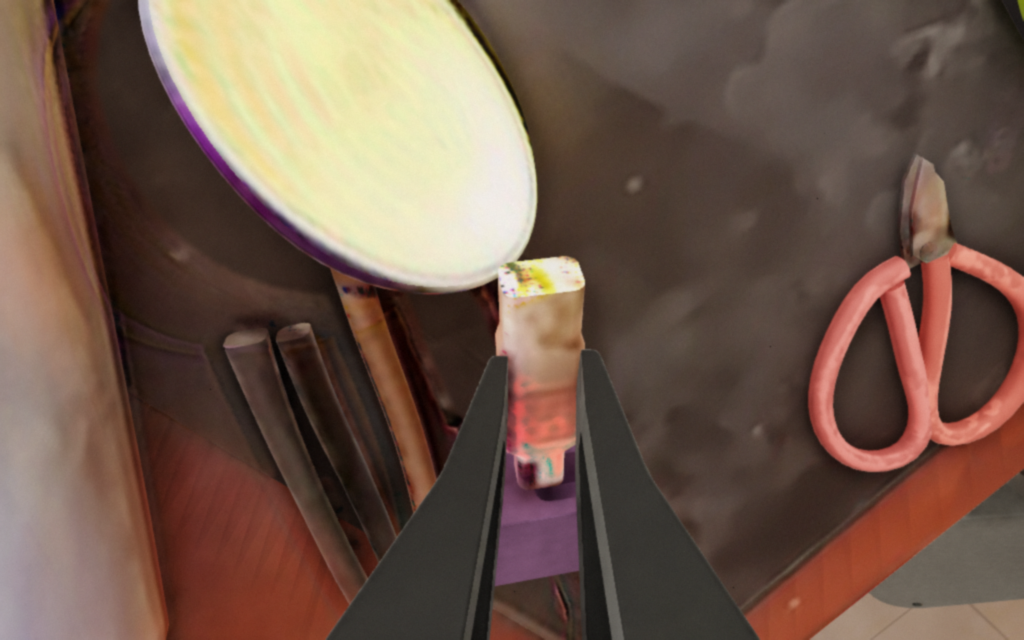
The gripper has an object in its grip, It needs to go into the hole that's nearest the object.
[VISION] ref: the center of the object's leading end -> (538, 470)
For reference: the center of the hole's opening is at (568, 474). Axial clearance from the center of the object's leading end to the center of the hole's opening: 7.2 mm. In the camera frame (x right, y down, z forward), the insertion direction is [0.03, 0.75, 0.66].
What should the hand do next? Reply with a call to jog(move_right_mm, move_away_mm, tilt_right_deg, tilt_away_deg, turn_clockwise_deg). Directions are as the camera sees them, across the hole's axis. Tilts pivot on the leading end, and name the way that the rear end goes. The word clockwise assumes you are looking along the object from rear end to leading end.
jog(7.3, 4.3, 0, 0, -2)
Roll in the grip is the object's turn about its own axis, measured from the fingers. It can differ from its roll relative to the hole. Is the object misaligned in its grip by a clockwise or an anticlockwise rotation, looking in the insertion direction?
Anticlockwise
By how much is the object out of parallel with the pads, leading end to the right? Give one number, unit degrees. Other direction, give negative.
1.7
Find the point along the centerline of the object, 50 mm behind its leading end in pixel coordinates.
(538, 311)
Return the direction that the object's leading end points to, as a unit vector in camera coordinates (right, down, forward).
[0.03, 0.75, 0.66]
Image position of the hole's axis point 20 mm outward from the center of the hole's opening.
(570, 422)
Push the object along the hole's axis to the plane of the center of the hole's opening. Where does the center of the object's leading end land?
(538, 488)
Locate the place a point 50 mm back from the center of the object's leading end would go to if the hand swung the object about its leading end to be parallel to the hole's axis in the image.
(536, 311)
